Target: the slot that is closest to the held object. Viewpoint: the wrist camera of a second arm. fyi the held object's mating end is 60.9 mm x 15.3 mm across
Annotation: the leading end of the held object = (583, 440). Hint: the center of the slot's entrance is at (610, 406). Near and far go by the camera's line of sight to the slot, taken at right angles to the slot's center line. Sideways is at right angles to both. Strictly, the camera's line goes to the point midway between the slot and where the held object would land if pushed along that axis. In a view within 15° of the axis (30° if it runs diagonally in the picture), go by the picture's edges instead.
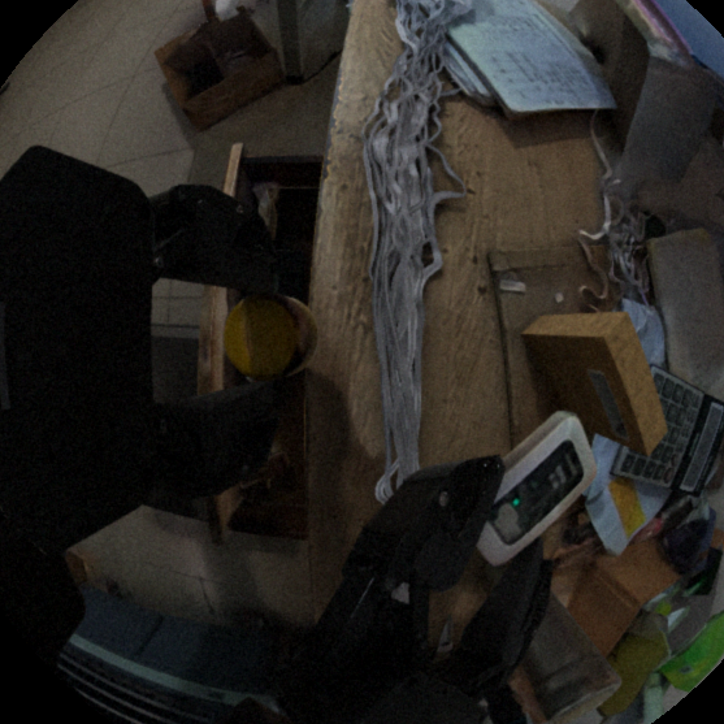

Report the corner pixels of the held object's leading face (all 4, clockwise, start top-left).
(563, 409), (578, 412), (599, 468), (585, 463)
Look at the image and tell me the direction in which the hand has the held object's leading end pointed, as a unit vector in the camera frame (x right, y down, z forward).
[0.83, -0.54, 0.16]
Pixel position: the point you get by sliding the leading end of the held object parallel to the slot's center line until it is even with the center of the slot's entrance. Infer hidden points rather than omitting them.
(614, 406)
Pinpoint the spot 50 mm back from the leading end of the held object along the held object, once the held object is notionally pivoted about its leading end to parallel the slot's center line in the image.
(528, 491)
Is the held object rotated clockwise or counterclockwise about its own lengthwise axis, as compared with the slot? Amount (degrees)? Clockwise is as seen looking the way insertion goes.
counterclockwise, 2°
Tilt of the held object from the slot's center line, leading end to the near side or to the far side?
far side
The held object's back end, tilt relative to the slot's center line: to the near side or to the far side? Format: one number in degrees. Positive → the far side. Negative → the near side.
-8
